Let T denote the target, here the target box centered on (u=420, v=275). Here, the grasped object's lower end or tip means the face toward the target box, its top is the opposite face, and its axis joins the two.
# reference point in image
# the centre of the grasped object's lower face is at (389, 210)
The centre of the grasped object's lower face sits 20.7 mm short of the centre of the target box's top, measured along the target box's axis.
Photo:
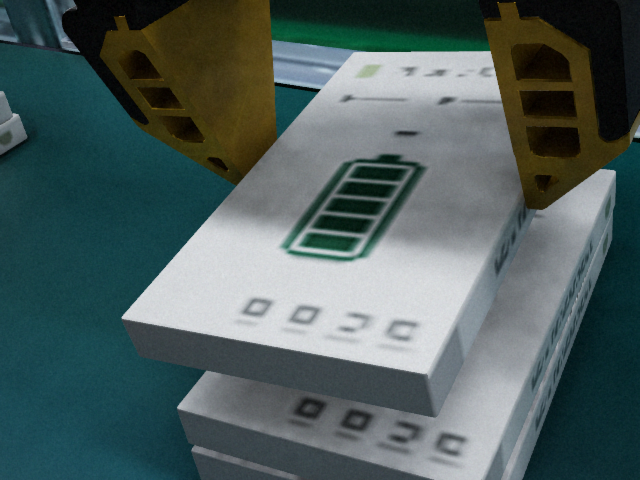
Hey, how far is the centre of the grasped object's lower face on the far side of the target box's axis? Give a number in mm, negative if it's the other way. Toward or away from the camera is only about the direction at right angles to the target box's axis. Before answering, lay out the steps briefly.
Lower end at (389, 210), target box at (420, 275)
Gap along the axis ≈ 20.7 mm
Pushed straight on, it lands at (398, 271)
Its miss has a component of 6.6 px farther from the camera
Scale that way ≈ 2.14 px/mm
Offset = 6.6 / 2.14 = 3.1 mm
Final answer: 3.1

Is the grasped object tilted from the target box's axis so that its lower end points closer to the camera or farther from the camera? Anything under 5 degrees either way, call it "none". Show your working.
If it were straight, the grasped object would be seen about 57° from end-on
It's seen about 56° from end-on
Its top leans 57 - 56 = 1° closer to the camera, so its lower end points farther from the camera
Final answer: none

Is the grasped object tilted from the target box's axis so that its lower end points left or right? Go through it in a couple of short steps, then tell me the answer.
Lower end at (389, 210)
10 mm back along its center line: (382, 179)
If it were straight, that would be at (385, 178)
The difference has a component of 3.0 px left
At about 3.81 px/mm, that's 3.0 / 3.81 = 0.8 mm
Its top leans asin(0.8 / 10) = 5° that way, so its lower end points right
Final answer: Right

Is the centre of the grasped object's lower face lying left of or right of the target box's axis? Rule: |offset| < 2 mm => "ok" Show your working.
Lower end at (389, 210), target box at (420, 275)
Gap along the axis ≈ 20.7 mm
Pushed straight on, it lands at (398, 271)
Its miss has a component of 21.2 px left
Scale that way ≈ 3.59 px/mm
Offset = 21.2 / 3.59 = 5.9 mm
Final answer: Left
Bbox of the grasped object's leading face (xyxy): [138, 86, 596, 419]
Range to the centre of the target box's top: 25.5 cm
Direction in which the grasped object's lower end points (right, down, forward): [0.24, 0.79, 0.57]
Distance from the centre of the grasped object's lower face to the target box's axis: 6.7 mm
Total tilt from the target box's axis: 5 degrees
